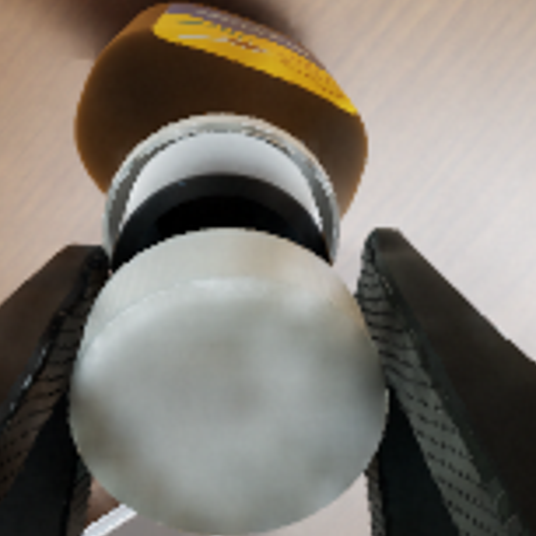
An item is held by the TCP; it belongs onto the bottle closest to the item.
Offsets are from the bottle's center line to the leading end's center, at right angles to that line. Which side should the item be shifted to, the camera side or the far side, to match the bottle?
The camera side, 7.2 mm.

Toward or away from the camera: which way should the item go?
Toward the camera

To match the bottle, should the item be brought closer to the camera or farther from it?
Closer

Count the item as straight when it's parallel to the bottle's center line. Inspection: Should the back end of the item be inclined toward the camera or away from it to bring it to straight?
The back end should be inclined 4.5° away from the camera.
